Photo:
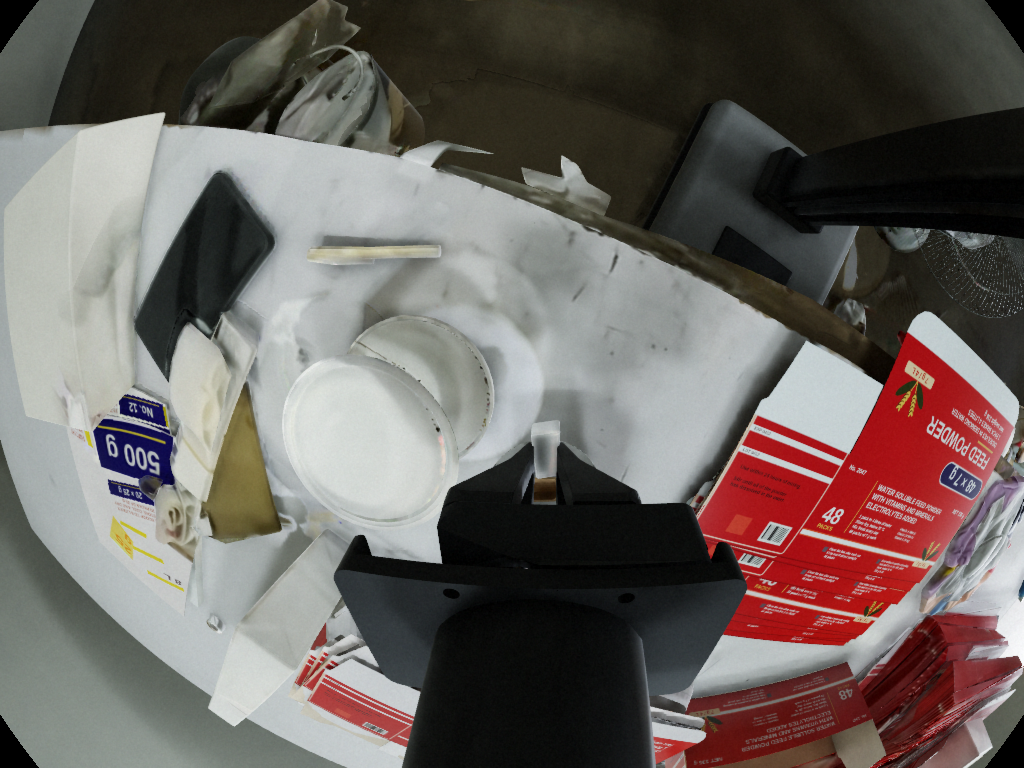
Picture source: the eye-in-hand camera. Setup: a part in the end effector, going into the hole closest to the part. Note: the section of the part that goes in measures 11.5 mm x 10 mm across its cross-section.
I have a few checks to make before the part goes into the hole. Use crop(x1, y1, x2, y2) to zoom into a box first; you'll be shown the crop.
crop(480, 390, 610, 520)
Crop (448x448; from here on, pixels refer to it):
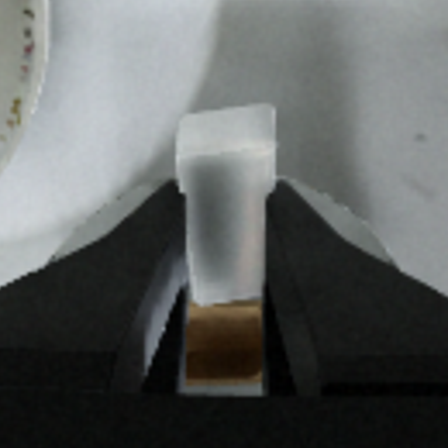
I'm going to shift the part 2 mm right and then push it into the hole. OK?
Not yet. That move goes the wrong way. Swing the part's rear end 4 degrees left and 21 degrees to the near side, pivoting on its leading end. Shift the part 2 mm left. Then guide it straight in.
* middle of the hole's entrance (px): [217, 342]
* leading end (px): [227, 284]
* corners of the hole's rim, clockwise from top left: [174, 307], [262, 306], [262, 378], [171, 379]
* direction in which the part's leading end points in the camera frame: [0.07, 0.86, 0.51]
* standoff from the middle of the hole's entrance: 18 mm
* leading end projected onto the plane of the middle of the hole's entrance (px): [233, 338]
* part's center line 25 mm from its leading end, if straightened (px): [217, 196]
